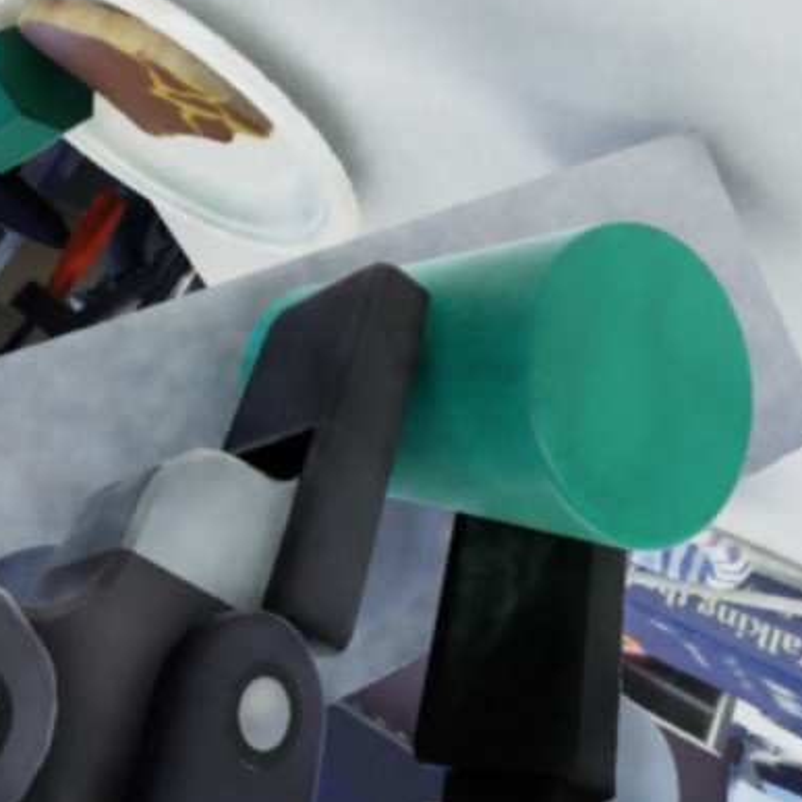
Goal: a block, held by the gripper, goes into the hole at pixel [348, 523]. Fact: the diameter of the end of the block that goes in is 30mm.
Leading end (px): (326, 379)
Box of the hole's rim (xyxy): [248, 421, 440, 632]
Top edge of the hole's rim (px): (356, 420)
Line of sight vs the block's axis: 29.1°
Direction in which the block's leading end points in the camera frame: [-0.48, 0.16, 0.86]
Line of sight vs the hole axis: 18.9°
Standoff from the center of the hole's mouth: 6.5 mm
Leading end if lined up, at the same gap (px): (361, 528)
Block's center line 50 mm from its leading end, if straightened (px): (473, 350)
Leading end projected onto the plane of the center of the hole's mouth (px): (315, 382)

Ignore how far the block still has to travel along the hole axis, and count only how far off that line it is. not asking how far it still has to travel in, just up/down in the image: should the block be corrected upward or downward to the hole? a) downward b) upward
a

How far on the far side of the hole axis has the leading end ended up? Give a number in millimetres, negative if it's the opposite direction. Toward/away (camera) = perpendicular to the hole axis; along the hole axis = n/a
-7.5

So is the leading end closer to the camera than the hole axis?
Yes

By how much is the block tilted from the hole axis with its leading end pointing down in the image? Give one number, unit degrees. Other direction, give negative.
-1.9

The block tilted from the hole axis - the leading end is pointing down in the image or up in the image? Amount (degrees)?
Up, 1.9°

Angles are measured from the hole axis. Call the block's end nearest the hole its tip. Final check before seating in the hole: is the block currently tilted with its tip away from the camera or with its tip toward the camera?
It is tilted with its tip 12.9° toward the camera.

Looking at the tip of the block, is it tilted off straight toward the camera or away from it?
Toward
